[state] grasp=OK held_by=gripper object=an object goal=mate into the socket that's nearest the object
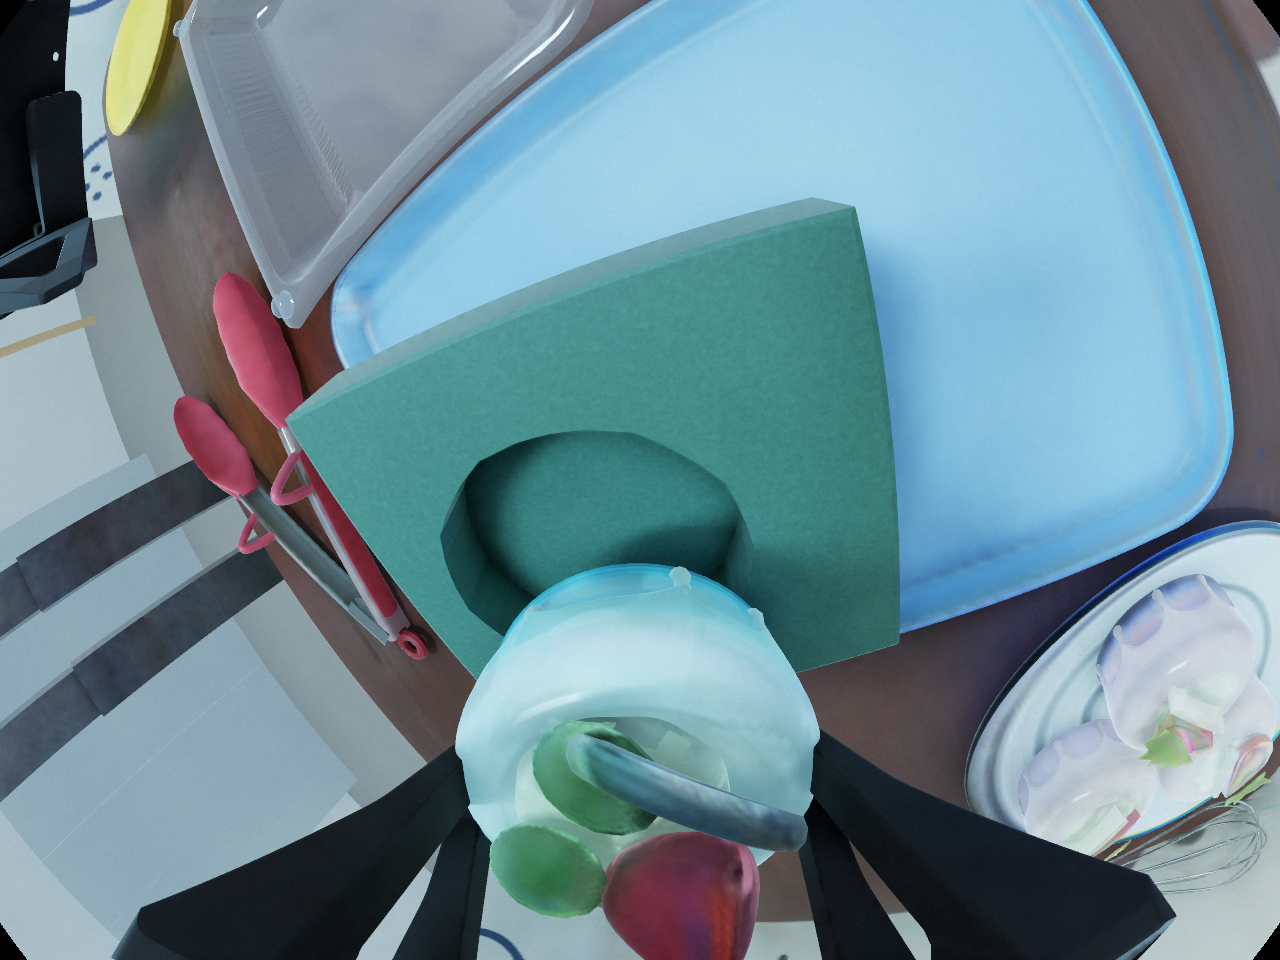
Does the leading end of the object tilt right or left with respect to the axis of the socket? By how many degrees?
1° right

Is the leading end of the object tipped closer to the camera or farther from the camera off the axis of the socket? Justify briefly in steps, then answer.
If it were straight, the object would be seen about 56° from end-on
It's seen about 33° from end-on
Its back end leans 56 - 33 = 23° closer to the camera, so its leading end points farther from the camera
Final answer: farther

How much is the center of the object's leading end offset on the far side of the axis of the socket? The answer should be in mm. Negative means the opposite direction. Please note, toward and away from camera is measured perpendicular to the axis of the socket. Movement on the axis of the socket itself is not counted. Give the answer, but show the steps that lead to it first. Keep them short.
Leading end at (638, 699), socket at (594, 570)
Gap along the axis ≈ 17.2 mm
Pushed straight in, it lands at (639, 642)
Its miss has a component of 69.2 px farther from the camera
Scale that way ≈ 2.92 px/mm
Offset = 69.2 / 2.92 = 23.7 mm
Final answer: 23.7

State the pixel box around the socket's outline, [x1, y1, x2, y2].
[443, 430, 755, 665]

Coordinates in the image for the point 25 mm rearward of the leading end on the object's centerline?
(638, 769)

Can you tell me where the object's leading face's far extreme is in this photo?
(629, 803)

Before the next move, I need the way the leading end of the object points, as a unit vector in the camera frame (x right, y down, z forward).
[0.00, -0.17, 0.99]

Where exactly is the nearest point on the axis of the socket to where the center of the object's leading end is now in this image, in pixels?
(588, 629)

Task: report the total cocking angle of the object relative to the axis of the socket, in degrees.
23
